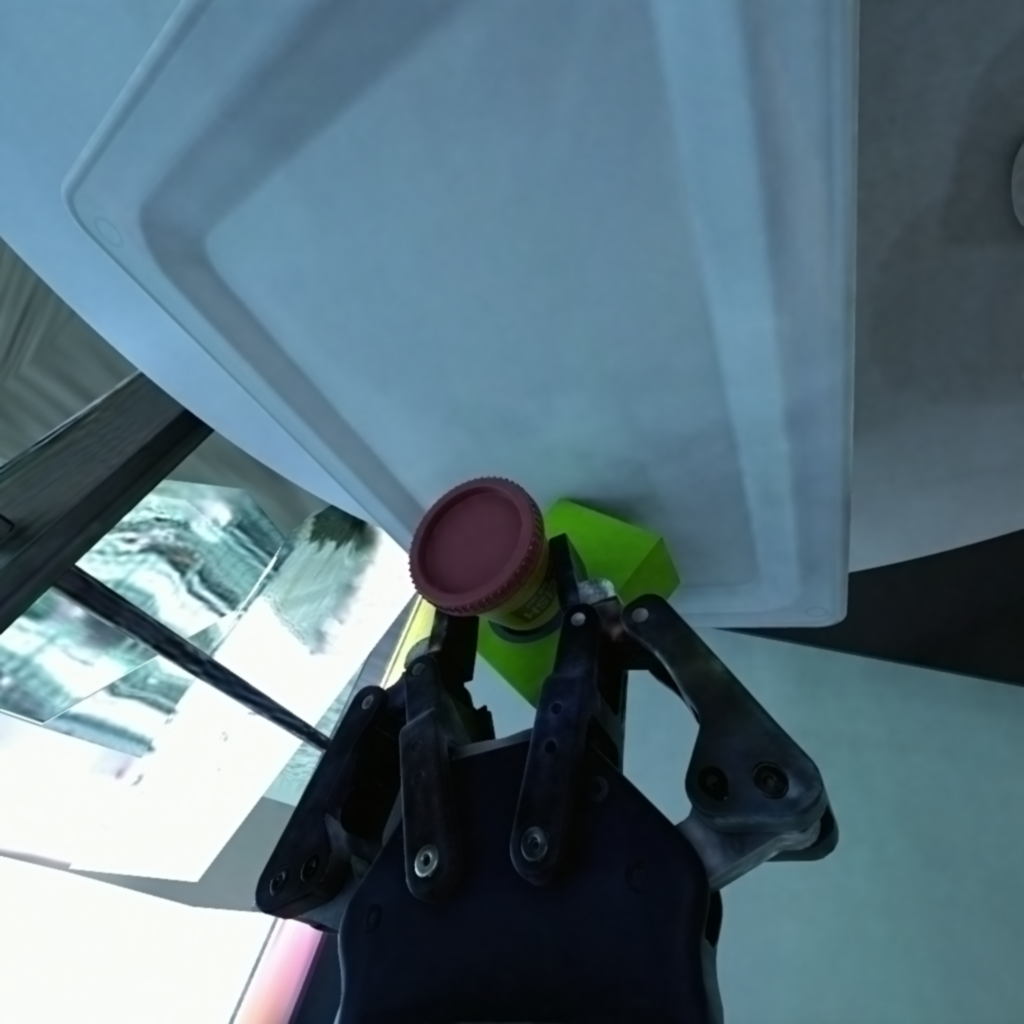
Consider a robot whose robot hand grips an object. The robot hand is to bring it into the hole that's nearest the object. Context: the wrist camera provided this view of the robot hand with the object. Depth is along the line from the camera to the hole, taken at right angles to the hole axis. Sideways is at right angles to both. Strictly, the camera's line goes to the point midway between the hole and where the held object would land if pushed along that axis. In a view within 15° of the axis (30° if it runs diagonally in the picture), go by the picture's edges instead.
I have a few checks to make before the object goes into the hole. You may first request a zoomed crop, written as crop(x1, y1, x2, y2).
crop(410, 460, 720, 770)
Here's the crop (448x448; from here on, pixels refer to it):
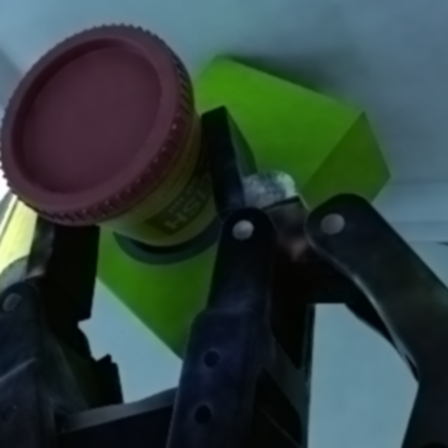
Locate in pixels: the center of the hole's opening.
(176, 195)
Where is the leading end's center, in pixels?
(170, 186)
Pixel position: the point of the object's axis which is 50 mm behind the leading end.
(84, 112)
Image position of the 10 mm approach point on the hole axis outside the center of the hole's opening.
(162, 178)
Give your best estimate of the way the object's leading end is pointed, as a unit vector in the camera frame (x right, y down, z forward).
[0.44, 0.49, 0.75]
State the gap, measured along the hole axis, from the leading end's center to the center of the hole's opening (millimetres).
17 mm
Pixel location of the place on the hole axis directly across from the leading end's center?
(152, 166)
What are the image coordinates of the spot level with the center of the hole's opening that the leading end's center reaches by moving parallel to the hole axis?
(193, 215)
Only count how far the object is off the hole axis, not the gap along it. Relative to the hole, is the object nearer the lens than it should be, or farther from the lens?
Nearer
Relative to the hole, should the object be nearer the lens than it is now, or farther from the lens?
Farther
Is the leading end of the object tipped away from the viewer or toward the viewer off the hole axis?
away
